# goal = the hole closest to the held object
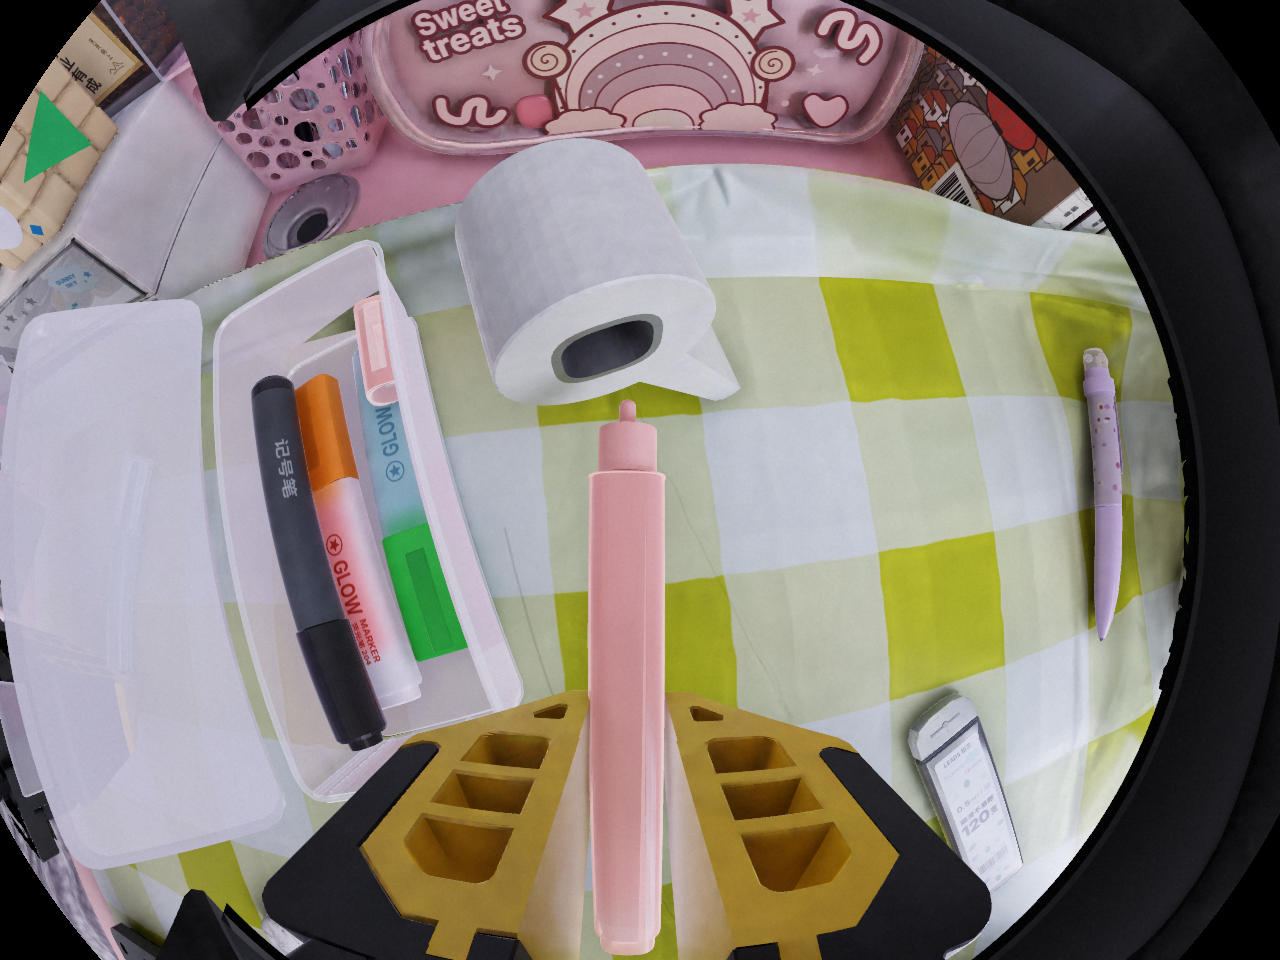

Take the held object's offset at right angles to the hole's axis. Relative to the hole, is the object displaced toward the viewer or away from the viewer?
Away from the viewer

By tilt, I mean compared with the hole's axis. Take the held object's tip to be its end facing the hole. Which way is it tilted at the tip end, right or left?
right

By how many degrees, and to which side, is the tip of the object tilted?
20° to the right

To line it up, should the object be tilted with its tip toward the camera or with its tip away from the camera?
Tilt it 3° with its tip toward the camera.
